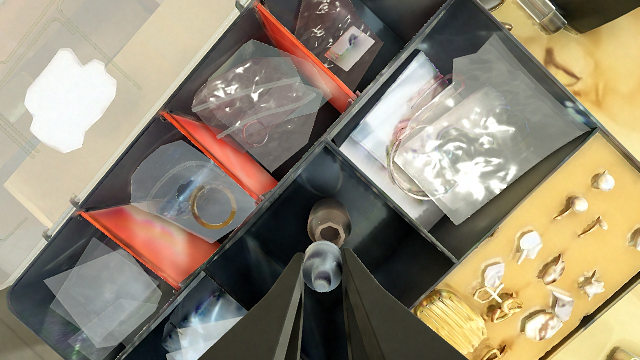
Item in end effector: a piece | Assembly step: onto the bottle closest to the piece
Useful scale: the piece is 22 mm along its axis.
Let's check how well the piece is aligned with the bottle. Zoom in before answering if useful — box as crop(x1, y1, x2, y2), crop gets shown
crop(280, 180, 400, 300)
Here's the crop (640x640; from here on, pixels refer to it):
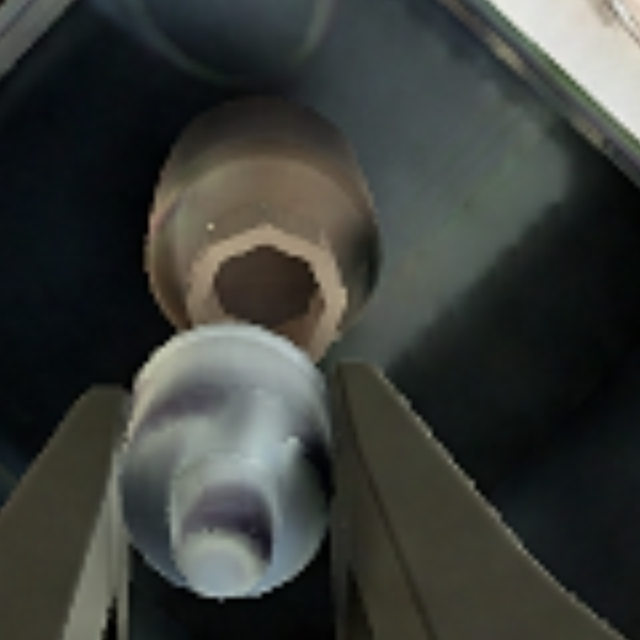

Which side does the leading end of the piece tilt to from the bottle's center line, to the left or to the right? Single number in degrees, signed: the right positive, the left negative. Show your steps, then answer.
Leading end at (232, 424)
20 mm back along its center line: (225, 544)
If it were straight, that would be at (225, 546)
The difference has a component of 0.5 px to the right
At about 15.39 px/mm, that's 0.5 / 15.39 = 0.0 mm
Its back end leans asin(0.0 / 20) = 0° that way
So: 0

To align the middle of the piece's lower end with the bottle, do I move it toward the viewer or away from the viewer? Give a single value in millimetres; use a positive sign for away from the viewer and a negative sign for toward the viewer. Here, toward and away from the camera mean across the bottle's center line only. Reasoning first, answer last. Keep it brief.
Leading end at (232, 424), bottle at (264, 303)
Gap along the axis ≈ 2.6 mm
Pushed straight on, it lands at (233, 412)
Its miss has a component of 109.8 px away from the viewer
Scale that way ≈ 12.04 px/mm
Offset = 109.8 / 12.04 = 9.1 mm
So: -9.1

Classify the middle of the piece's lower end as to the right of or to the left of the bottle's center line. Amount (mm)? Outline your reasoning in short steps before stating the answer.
Leading end at (232, 424), bottle at (264, 303)
Gap along the axis ≈ 2.6 mm
Pushed straight on, it lands at (233, 412)
Its miss has a component of 27.5 px to the left
Scale that way ≈ 12.4 px/mm
Offset = 27.5 / 12.4 = 2.2 mm
So: 2.2 mm left

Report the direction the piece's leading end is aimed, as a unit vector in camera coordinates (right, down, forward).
[0.04, -0.09, 1.00]

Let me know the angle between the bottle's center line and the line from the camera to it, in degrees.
18

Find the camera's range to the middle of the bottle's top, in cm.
11.5 cm

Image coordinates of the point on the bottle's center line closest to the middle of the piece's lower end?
(264, 314)
